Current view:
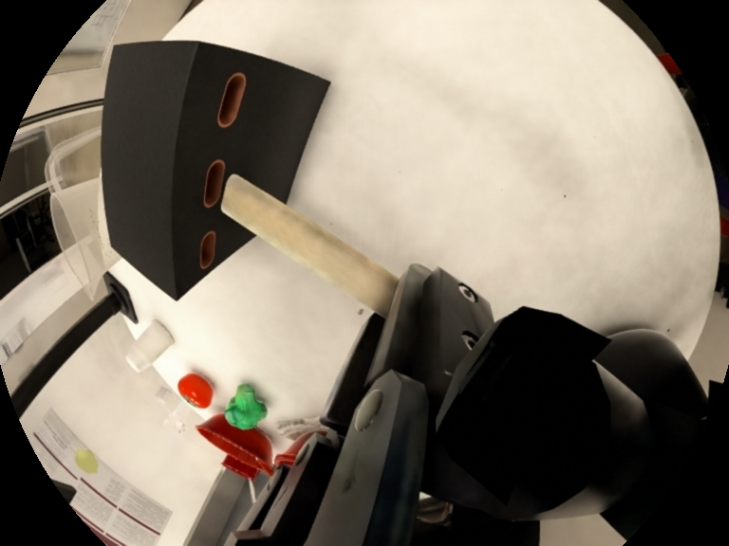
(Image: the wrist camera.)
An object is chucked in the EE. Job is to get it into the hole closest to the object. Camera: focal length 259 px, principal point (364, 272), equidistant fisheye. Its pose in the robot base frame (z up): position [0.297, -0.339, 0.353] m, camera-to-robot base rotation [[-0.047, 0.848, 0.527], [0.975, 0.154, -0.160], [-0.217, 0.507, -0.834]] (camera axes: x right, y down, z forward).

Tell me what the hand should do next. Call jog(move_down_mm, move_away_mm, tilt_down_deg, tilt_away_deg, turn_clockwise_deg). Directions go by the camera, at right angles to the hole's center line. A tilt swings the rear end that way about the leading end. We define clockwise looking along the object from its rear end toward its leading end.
jog(-0.5, 3.7, -6, 0, 0)
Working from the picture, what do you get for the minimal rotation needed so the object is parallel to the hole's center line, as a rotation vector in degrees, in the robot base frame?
[-3, 1, 5]
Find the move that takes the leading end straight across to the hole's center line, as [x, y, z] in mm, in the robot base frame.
[1.4, -0.5, -3.4]
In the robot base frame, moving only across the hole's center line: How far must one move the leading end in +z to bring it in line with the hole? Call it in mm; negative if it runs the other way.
-3.4
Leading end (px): (227, 192)
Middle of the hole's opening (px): (214, 184)
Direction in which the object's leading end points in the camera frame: [-0.84, -0.54, -0.05]
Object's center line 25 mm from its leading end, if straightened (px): (296, 226)
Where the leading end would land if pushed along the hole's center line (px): (207, 182)
